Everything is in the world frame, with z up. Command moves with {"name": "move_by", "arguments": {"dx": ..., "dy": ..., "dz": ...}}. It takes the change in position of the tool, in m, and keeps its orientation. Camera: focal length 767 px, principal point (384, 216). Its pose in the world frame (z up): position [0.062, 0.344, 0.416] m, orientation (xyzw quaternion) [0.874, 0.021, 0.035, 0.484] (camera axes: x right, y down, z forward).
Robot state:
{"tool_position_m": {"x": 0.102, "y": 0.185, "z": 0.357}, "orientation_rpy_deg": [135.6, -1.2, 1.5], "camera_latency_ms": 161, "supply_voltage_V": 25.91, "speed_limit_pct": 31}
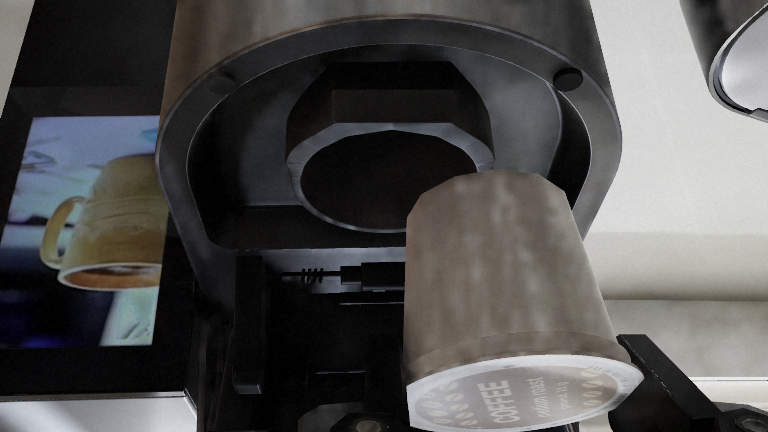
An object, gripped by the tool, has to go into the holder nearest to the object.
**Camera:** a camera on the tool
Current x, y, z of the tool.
{"x": 0.102, "y": 0.185, "z": 0.357}
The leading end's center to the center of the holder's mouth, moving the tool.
{"name": "move_by", "arguments": {"dx": -0.020, "dy": -0.017, "dz": -0.020}}
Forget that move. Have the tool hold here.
{"name": "move_by", "arguments": {"dx": 0.000, "dy": 0.000, "dz": 0.000}}
